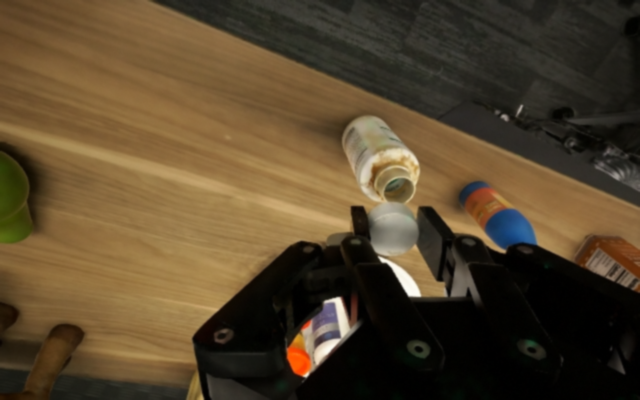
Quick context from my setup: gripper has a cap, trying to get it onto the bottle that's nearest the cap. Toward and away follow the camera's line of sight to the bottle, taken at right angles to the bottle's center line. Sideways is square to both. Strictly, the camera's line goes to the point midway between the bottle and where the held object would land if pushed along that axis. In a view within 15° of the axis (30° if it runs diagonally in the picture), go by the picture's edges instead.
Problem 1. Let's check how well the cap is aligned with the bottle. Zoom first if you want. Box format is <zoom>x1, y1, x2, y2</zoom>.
<zoom>300, 110, 450, 260</zoom>
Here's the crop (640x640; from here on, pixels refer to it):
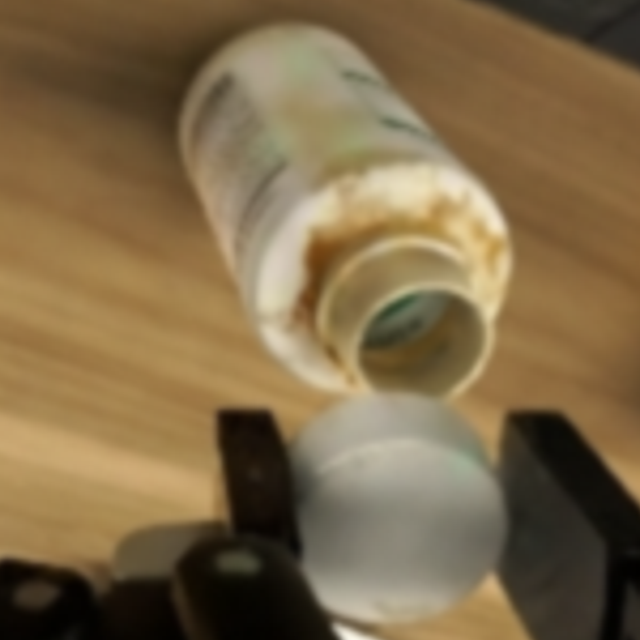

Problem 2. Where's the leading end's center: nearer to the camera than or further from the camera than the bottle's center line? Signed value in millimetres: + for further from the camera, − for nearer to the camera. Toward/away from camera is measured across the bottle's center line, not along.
-8.3

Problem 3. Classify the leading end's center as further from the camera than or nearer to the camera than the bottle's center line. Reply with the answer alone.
Nearer

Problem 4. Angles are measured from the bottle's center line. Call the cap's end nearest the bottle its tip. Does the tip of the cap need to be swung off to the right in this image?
No.

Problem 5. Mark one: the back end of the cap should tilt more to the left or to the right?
right

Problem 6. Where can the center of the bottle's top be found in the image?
[422, 347]

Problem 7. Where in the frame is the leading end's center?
[379, 484]

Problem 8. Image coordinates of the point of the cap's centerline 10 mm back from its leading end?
[395, 531]

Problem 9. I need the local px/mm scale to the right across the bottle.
7.0

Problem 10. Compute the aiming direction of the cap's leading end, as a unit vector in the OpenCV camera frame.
[0.01, -0.49, 0.87]

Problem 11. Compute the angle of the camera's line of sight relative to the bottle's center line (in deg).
35

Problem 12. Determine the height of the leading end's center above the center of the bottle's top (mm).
33.2

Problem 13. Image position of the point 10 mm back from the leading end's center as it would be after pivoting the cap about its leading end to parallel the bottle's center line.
[403, 533]

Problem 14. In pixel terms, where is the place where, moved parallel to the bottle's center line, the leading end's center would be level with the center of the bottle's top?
[315, 350]
